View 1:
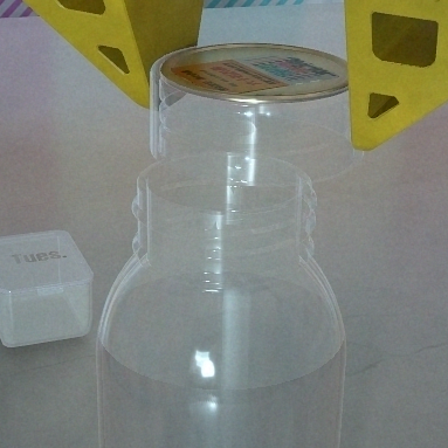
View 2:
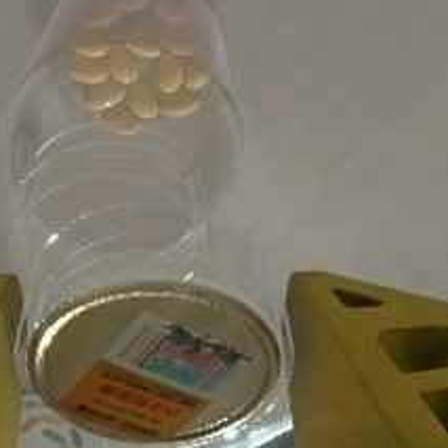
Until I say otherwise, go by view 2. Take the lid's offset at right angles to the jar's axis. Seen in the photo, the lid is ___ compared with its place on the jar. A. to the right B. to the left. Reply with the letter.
A

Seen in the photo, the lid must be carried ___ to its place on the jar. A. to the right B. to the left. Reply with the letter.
B

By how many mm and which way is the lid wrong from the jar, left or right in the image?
8 mm right

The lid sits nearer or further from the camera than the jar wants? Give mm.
Further, 2 mm.
